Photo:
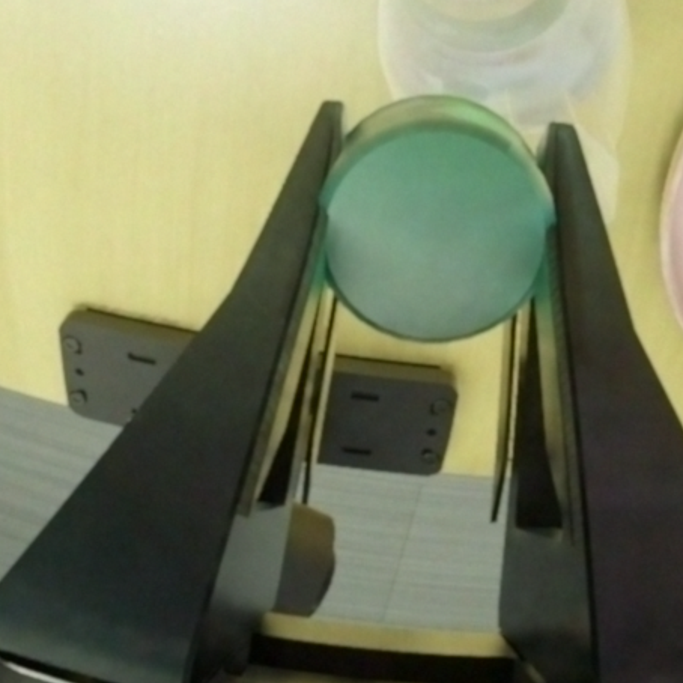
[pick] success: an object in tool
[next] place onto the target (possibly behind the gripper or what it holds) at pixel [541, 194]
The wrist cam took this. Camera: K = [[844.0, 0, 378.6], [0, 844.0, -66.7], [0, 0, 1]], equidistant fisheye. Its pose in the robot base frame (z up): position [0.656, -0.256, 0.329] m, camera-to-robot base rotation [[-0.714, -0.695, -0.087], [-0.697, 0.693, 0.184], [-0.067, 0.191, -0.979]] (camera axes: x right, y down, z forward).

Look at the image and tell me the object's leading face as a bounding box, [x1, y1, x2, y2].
[322, 93, 542, 304]
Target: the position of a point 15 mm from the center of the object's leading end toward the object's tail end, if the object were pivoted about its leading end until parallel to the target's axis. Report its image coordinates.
(431, 258)
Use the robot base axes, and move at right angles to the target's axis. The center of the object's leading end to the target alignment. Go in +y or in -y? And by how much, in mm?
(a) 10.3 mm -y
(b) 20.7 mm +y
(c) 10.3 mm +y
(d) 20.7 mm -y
a
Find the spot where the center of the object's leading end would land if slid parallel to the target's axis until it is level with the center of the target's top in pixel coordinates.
(433, 184)
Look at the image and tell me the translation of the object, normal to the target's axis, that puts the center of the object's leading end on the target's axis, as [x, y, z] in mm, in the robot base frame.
[-12.9, -10.3, 0.0]
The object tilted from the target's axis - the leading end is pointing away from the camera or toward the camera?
Away
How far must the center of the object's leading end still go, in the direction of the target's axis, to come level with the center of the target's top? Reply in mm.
5.8 mm
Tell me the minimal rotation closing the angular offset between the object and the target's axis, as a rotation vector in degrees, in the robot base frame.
[-12, -10, 0]
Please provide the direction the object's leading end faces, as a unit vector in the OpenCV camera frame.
[0.04, 0.07, 1.00]
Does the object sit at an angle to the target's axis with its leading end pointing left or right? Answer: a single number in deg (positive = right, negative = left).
-3.3
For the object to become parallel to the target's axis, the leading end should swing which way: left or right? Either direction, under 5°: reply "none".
none
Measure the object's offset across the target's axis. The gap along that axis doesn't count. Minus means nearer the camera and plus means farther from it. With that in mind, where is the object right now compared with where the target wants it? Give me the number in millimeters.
-3.9 mm
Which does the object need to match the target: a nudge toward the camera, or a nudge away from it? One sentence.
It needs a nudge away from the camera.
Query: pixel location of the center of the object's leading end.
(432, 202)
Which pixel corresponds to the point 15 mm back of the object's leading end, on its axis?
(435, 231)
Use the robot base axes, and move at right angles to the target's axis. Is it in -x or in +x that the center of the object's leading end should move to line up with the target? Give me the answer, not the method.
-x
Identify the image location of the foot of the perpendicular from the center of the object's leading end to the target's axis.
(545, 212)
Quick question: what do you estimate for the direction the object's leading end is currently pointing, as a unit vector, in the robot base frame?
[-0.17, 0.20, -0.97]
